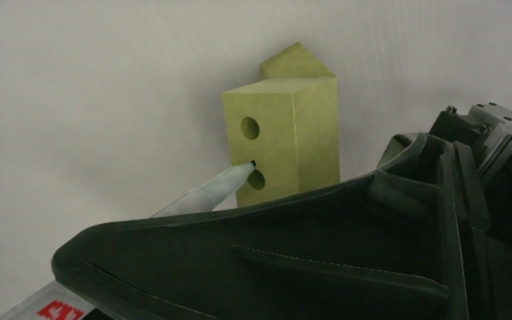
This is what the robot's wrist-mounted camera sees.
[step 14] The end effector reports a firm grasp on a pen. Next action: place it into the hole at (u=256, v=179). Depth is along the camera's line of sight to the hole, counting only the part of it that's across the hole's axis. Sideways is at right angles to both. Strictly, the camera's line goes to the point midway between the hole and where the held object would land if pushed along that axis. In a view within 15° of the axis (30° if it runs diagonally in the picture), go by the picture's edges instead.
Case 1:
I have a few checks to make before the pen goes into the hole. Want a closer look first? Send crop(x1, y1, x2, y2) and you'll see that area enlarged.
crop(200, 120, 300, 220)
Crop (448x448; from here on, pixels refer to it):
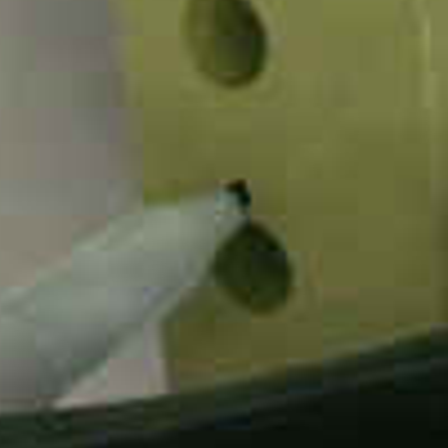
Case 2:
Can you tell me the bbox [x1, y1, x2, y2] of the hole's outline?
[211, 219, 292, 313]
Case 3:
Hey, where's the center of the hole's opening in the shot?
(251, 266)
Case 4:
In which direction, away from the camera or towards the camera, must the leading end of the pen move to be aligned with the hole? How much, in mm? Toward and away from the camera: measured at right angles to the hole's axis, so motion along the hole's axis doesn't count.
6.0 mm away
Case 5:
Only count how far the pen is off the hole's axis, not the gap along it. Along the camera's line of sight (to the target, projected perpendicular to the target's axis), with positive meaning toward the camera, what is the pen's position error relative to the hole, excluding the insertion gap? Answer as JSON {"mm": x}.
{"mm": 6.0}
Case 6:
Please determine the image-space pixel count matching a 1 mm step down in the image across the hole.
10.9
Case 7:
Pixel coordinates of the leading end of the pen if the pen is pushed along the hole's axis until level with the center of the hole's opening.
(258, 184)
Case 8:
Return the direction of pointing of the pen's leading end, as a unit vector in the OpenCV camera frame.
[0.52, -0.37, 0.77]
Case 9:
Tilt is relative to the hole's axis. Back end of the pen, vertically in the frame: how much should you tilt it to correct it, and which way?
4°, up
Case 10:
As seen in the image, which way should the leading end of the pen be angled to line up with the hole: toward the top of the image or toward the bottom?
bottom
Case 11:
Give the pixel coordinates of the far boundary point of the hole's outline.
(220, 284)
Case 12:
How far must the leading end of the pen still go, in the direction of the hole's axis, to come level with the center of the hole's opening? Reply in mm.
2.0 mm
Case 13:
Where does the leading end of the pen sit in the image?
(245, 192)
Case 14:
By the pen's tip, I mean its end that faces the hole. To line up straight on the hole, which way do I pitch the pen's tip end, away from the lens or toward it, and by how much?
Toward the lens, 3°
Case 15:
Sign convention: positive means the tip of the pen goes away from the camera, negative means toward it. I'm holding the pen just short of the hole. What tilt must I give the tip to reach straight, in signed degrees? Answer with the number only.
-3
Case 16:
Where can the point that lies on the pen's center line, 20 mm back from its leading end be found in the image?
(111, 289)
